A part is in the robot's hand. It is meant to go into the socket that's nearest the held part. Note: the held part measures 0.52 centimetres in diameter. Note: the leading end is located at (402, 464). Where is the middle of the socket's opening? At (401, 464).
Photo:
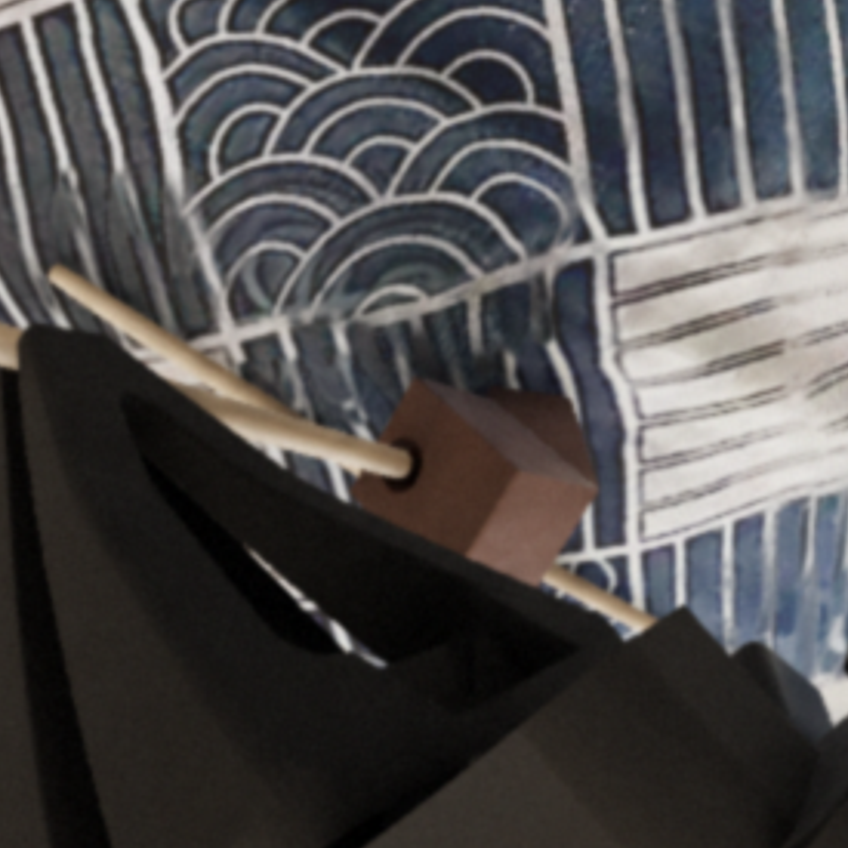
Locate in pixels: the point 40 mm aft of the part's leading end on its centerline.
(237, 417)
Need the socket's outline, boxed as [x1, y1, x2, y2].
[382, 436, 421, 493]
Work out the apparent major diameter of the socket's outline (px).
57 px
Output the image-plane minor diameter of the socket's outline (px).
39 px
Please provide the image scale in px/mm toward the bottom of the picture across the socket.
5.3
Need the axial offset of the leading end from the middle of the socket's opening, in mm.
2.4 mm
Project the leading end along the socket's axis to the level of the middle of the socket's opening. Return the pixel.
(411, 466)
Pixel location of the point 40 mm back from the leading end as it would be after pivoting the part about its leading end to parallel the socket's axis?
(217, 419)
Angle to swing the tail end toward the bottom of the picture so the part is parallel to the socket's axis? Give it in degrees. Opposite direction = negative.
+1
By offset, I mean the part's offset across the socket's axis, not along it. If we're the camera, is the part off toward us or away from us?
toward us
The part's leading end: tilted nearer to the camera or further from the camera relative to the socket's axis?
Further
